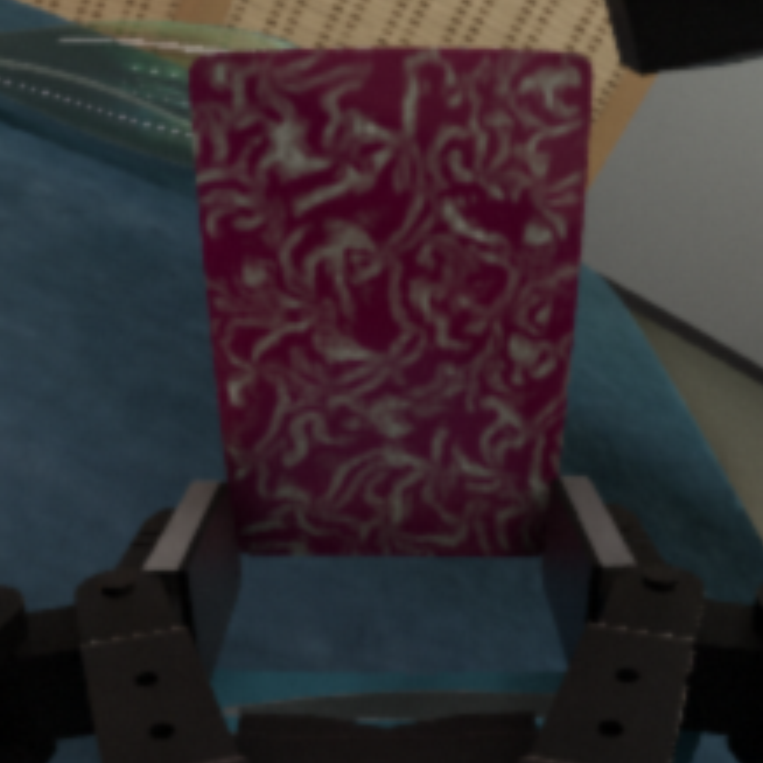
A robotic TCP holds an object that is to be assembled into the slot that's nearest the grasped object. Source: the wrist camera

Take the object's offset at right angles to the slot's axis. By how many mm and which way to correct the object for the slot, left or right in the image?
7 mm right
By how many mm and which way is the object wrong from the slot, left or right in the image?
7 mm left
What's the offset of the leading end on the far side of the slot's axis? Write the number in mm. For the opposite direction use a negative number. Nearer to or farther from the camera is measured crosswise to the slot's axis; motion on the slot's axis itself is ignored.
+30
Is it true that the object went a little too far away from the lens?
Yes
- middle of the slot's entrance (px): (432, 705)
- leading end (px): (392, 556)
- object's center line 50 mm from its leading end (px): (392, 297)
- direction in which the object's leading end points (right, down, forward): [0.01, 0.86, 0.50]
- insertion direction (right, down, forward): [0.01, 0.86, 0.51]
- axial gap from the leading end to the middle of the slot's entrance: 6 mm
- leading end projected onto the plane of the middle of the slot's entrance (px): (392, 582)
